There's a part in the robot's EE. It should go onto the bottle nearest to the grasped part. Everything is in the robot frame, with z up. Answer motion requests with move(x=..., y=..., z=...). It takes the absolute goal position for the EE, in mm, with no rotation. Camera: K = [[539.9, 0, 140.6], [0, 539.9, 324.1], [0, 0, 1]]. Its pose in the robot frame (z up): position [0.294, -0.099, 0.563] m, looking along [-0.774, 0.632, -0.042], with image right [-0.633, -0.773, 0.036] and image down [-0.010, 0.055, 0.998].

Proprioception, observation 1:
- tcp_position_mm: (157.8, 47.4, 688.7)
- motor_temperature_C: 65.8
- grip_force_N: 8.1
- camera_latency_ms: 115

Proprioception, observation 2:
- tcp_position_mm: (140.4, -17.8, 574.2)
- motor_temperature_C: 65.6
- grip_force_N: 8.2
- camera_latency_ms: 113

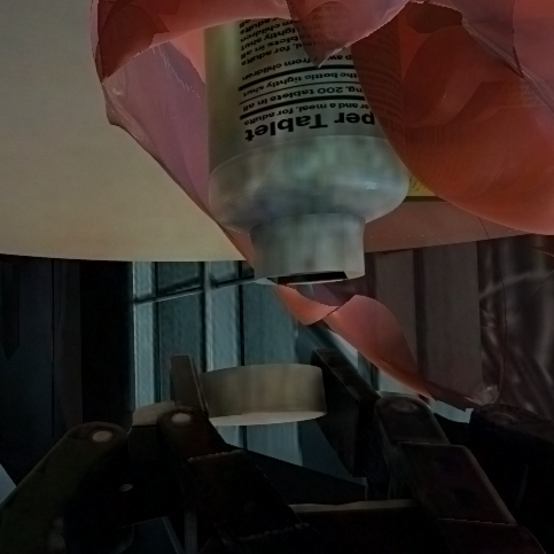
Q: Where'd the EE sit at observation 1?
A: (157.8, 47.4, 688.7)

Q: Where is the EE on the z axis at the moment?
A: 574.2 mm

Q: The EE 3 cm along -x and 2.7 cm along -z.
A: move(x=110.4, y=-17.8, z=547.2)
